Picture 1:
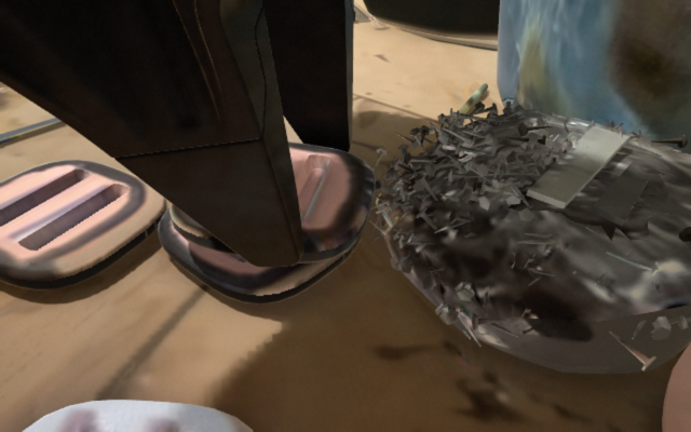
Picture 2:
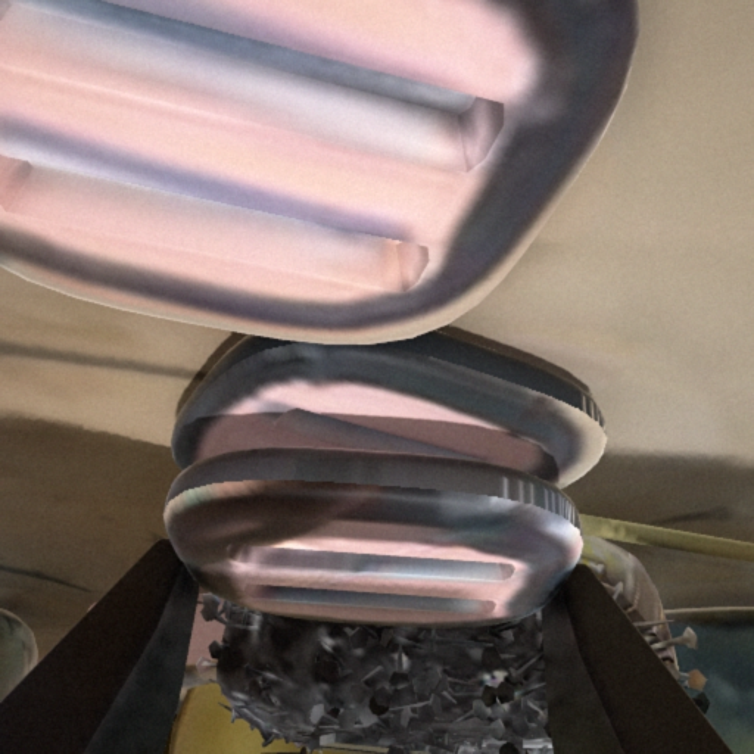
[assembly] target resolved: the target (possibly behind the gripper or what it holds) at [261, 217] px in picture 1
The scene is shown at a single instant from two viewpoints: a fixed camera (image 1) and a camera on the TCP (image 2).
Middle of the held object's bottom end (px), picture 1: (278, 204)
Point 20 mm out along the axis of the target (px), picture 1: (259, 148)
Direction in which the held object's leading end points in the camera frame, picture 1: [-0.04, 0.81, 0.59]
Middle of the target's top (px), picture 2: (377, 472)
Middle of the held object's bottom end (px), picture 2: (373, 525)
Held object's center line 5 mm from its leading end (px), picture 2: (370, 566)
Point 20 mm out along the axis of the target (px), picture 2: (366, 650)
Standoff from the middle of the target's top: 4.9 mm
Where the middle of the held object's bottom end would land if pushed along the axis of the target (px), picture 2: (376, 486)
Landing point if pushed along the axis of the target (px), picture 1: (278, 220)
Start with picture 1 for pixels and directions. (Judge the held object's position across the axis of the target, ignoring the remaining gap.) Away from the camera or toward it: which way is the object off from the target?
toward
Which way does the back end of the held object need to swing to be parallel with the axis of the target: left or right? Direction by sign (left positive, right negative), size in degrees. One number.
-2
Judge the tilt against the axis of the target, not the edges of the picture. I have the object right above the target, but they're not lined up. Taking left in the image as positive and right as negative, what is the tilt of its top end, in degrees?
2°
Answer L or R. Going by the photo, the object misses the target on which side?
R
